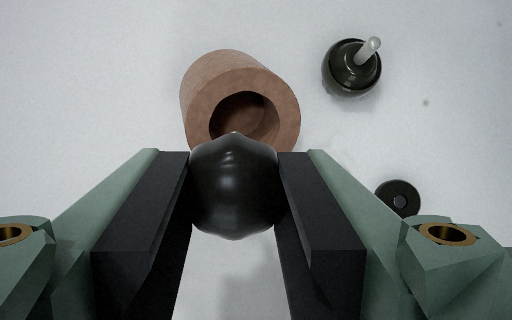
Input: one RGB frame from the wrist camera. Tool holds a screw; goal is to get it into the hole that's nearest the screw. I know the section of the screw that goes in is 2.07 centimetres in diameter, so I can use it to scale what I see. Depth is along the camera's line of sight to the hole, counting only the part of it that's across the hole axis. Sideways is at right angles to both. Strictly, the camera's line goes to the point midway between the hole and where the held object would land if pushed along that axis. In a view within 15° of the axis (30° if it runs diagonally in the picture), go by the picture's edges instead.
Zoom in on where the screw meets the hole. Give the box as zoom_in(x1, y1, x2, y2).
zoom_in(130, 70, 300, 240)
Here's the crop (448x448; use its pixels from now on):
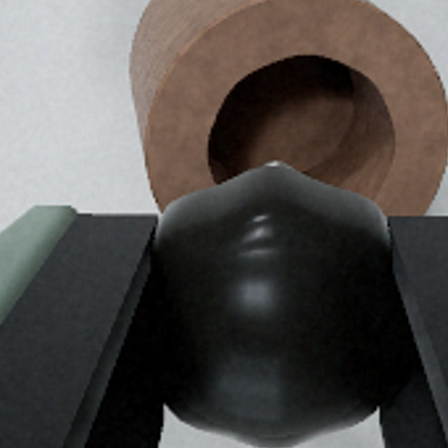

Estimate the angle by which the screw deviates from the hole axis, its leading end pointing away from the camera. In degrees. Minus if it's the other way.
0
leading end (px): (275, 183)
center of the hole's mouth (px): (303, 149)
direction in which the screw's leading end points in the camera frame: [-0.04, -0.48, 0.88]
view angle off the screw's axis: 26 degrees
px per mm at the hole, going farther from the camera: 7.6
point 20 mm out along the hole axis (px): (339, 207)
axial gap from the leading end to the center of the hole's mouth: 6.6 mm
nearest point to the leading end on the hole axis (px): (314, 166)
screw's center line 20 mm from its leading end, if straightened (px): (309, 251)
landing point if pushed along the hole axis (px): (266, 165)
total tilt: 12 degrees
